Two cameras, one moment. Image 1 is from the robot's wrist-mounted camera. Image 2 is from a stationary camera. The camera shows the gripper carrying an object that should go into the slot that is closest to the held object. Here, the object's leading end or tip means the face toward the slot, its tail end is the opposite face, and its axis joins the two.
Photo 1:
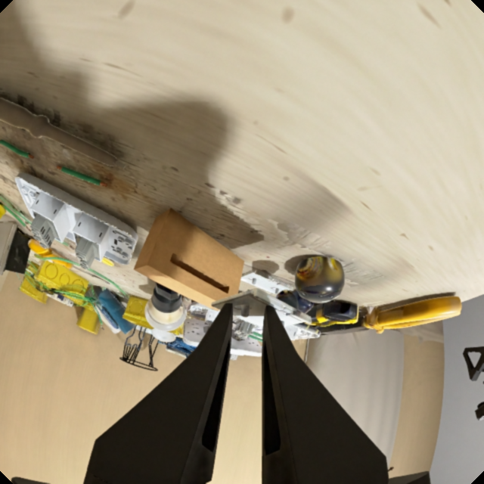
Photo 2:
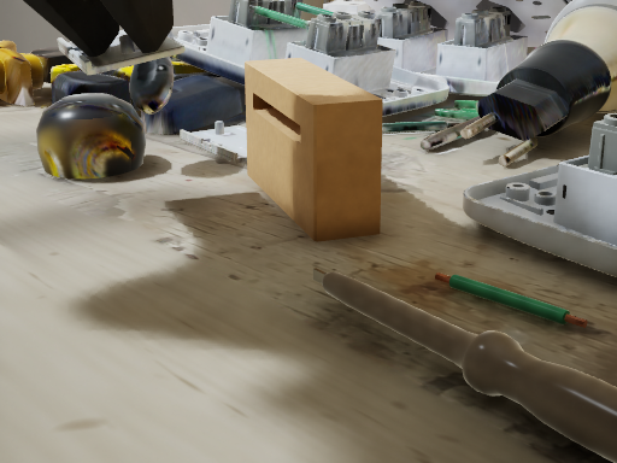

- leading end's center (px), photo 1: [243, 318]
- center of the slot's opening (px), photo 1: [202, 275]
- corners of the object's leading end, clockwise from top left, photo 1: [211, 302], [268, 326], [268, 329], [210, 306]
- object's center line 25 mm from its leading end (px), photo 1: [285, 308]
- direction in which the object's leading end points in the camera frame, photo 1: [-0.73, 0.37, 0.58]
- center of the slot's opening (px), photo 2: [275, 117]
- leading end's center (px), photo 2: [164, 37]
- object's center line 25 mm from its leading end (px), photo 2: [77, 56]
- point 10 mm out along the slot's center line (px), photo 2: [241, 119]
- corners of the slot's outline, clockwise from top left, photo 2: [252, 92], [300, 125], [300, 146], [253, 109]
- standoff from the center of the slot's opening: 29.3 mm
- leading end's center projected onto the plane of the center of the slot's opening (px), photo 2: [263, 32]
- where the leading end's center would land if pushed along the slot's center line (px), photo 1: [205, 317]

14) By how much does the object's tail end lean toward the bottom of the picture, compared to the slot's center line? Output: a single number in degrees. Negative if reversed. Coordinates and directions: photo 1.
-9

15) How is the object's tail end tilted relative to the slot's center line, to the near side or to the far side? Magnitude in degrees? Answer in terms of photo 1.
0°

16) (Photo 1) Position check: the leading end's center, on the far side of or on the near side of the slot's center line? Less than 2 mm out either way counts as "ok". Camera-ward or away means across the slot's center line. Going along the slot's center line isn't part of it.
ok

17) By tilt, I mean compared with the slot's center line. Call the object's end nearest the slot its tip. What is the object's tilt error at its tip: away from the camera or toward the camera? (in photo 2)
The tip is off by 2° away from the camera.

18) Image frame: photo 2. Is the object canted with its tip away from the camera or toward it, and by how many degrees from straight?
Tip away from the camera, 2°
